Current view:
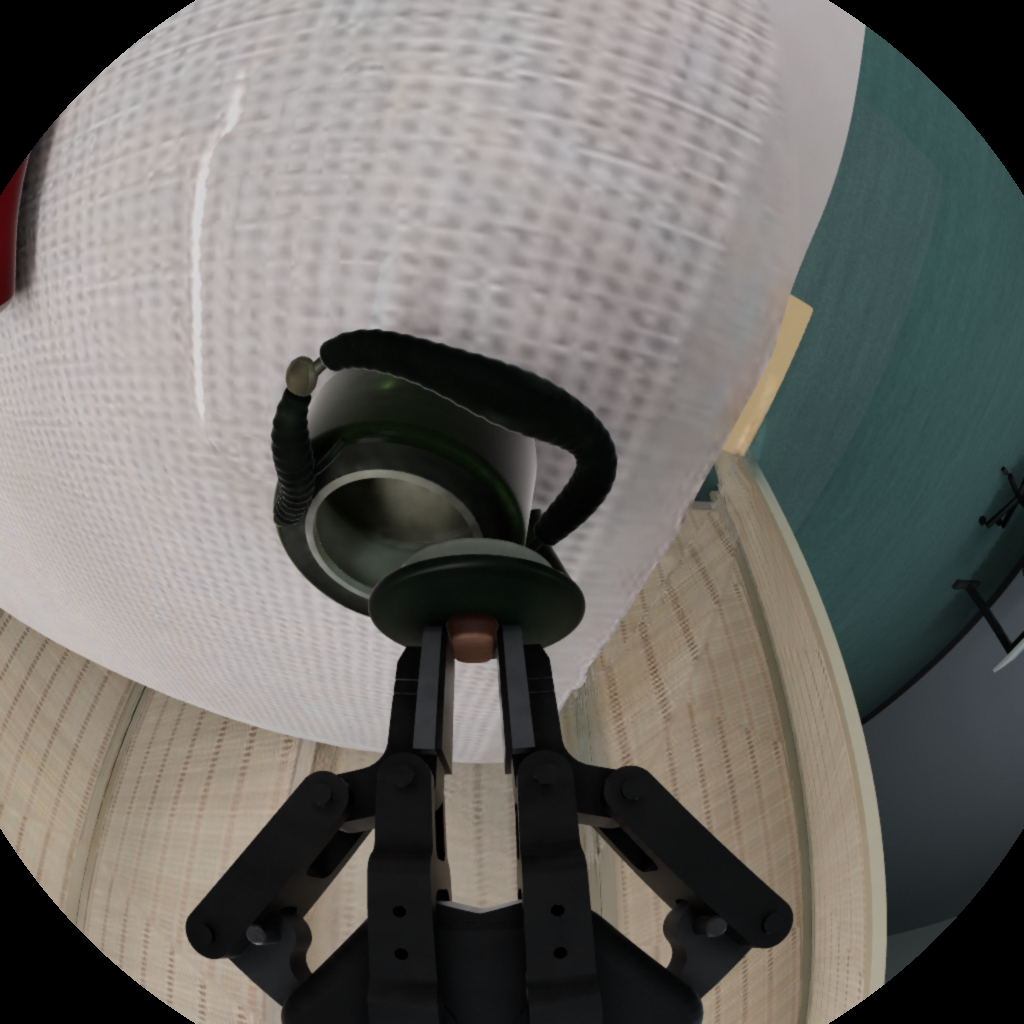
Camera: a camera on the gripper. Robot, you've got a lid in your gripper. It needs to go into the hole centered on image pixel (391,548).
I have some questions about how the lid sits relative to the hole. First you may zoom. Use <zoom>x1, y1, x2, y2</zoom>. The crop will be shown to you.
<zoom>230, 320, 790, 880</zoom>
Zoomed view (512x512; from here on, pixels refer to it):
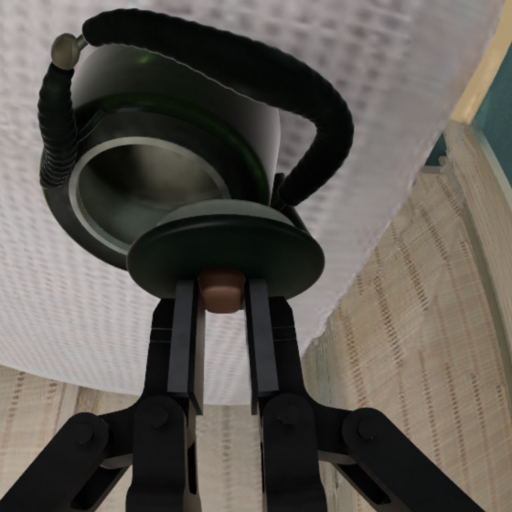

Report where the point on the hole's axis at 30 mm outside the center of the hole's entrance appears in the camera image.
(131, 278)

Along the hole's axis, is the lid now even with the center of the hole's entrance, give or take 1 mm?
No

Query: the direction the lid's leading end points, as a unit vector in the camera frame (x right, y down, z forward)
[-0.05, -0.76, 0.65]

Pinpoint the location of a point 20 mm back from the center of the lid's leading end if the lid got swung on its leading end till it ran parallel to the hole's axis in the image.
(223, 291)

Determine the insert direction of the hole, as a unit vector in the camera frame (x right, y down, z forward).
[-0.03, -0.62, 0.78]

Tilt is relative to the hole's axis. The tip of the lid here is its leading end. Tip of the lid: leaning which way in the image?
Left

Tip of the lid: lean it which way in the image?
Right

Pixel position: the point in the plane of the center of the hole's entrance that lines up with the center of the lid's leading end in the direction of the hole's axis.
(226, 216)

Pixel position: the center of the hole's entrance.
(148, 208)

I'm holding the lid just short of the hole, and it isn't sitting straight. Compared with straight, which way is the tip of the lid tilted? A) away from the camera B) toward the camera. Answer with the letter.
B

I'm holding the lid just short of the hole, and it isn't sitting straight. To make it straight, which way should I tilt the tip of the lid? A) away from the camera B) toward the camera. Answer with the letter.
A

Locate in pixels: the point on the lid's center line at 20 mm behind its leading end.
(226, 297)

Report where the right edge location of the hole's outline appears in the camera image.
(224, 220)

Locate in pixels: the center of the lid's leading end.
(225, 240)

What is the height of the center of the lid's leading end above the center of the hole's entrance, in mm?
11.5 mm

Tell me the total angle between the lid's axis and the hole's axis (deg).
11°
